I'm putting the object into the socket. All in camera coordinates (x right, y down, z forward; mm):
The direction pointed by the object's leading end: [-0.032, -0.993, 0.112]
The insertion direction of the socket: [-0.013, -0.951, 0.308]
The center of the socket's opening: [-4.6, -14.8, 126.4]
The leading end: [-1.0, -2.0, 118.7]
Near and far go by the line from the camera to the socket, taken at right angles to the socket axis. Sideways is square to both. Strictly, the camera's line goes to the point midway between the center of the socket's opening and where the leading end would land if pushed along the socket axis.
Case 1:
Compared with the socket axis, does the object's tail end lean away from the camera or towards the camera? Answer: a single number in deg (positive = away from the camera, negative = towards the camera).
11.5

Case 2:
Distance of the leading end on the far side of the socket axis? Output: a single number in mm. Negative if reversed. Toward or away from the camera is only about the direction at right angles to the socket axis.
-3.4

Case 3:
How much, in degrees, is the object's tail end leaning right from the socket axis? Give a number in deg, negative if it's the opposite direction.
1.3

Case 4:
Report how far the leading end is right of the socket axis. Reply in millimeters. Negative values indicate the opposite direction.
3.3
